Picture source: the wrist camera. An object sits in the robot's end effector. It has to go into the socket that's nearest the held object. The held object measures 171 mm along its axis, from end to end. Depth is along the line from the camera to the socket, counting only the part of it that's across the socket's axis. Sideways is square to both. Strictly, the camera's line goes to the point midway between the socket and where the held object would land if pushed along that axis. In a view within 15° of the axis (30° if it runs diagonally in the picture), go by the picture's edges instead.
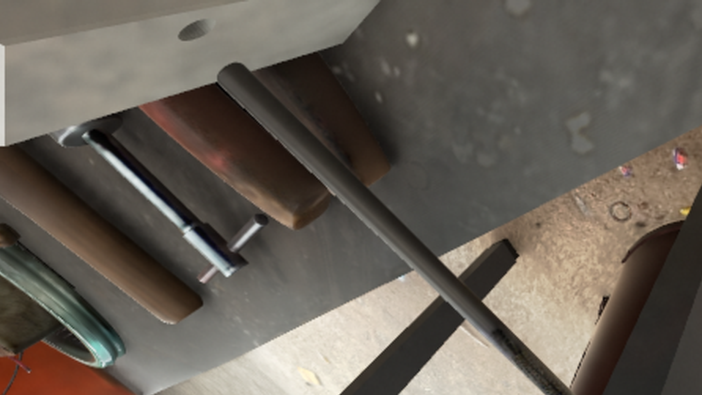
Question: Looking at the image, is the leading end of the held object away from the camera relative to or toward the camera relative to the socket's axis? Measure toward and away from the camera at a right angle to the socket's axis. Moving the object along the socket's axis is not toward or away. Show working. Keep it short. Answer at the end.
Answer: Leading end at [227, 70], socket at [197, 29]
Gap along the axis ≈ 7.2 mm
Pushed straight in, it lands at [187, 22]
Its miss has a component of 11.6 px toward the camera
Scale that way ≈ 2.92 px/mm
Offset = 11.6 / 2.92 = 4.0 mm
Final answer: toward

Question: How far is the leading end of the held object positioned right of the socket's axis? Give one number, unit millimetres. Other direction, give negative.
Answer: -0.4

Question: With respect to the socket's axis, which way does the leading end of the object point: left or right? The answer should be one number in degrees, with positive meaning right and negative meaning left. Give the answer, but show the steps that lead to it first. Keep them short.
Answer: Leading end at [227, 70]
50 mm back along its center line: [453, 296]
If it were straight, that would be at [428, 310]
The difference has a component of 26.7 px right
At about 4.83 px/mm, that's 26.7 / 4.83 = 5.5 mm
Its rear end leans asin(5.5 / 50) = 6° that way, so its leading end points left
Final answer: -6

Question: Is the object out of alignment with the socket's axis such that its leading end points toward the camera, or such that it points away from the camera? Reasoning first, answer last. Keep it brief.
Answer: If it were straight, the object would be seen about 75° from end-on
It's seen about 70° from end-on
Its rear end leans 75 - 70 = 5° toward the camera, so its leading end points away from the camera
Final answer: away

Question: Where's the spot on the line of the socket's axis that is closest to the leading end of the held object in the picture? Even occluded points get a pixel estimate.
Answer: [235, 75]
